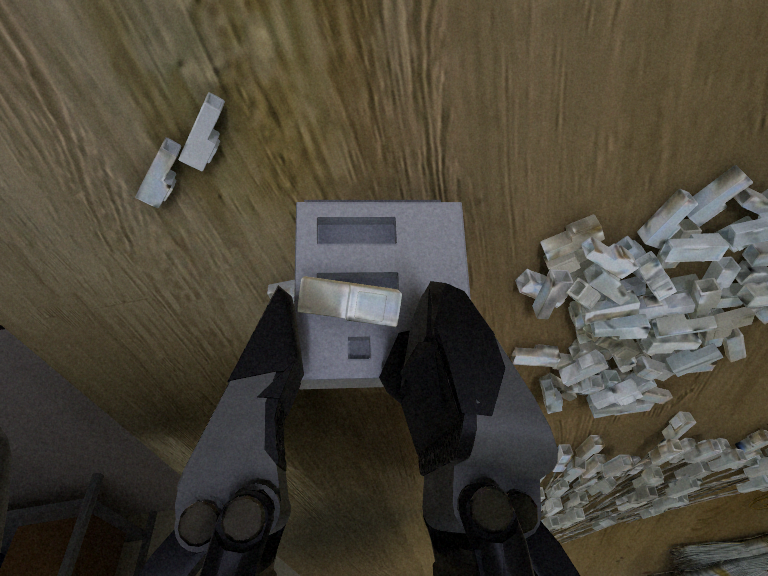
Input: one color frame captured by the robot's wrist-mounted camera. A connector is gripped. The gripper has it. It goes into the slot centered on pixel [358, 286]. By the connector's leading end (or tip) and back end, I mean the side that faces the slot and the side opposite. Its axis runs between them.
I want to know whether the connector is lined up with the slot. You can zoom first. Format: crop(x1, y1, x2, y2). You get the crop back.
crop(230, 230, 400, 400)
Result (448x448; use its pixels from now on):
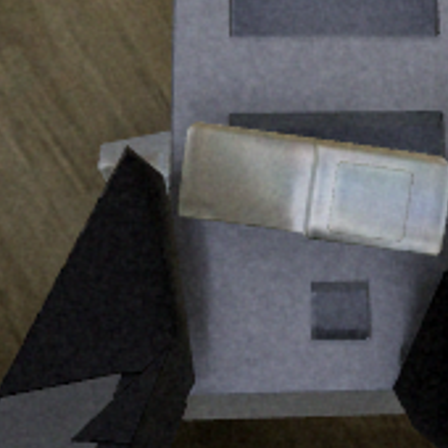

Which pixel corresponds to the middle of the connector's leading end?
(313, 181)

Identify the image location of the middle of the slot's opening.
(337, 149)

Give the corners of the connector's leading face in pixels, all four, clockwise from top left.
(192, 120), (444, 156), (431, 241), (181, 207)

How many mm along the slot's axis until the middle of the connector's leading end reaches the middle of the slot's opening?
25.3 mm

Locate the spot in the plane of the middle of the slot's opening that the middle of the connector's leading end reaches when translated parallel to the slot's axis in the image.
(312, 241)

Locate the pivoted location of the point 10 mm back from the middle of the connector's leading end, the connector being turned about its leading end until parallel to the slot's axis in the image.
(314, 152)

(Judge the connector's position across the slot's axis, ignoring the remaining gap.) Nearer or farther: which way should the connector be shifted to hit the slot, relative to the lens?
Farther

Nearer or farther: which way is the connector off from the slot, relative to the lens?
Nearer

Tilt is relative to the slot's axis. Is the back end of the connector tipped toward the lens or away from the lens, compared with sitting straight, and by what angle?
Toward the lens, 23°

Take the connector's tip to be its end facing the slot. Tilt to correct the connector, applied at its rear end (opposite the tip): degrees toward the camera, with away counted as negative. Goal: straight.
-23°

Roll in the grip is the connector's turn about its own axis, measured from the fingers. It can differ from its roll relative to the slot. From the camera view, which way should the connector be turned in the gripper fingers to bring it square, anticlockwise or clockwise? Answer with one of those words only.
anticlockwise

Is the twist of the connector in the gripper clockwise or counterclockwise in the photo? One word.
clockwise

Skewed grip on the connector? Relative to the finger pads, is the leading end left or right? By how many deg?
0 degrees

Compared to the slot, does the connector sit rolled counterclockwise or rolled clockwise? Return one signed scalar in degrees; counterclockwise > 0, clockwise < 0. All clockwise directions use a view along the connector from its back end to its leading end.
-9

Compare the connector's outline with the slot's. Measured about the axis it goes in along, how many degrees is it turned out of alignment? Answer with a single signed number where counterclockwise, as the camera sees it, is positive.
-9 degrees
